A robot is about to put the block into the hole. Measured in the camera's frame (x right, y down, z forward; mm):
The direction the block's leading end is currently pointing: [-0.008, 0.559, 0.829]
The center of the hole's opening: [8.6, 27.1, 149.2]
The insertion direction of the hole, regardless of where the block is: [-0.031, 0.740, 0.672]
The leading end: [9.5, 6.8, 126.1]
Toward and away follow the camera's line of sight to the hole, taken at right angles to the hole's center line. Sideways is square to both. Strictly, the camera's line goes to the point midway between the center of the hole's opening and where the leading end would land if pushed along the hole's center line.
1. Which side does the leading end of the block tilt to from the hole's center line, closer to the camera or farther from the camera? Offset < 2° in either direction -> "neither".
Farther
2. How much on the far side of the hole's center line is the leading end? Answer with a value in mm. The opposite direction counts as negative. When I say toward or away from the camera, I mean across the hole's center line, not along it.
-3.5
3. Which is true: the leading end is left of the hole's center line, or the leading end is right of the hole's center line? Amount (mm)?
0.4 mm right
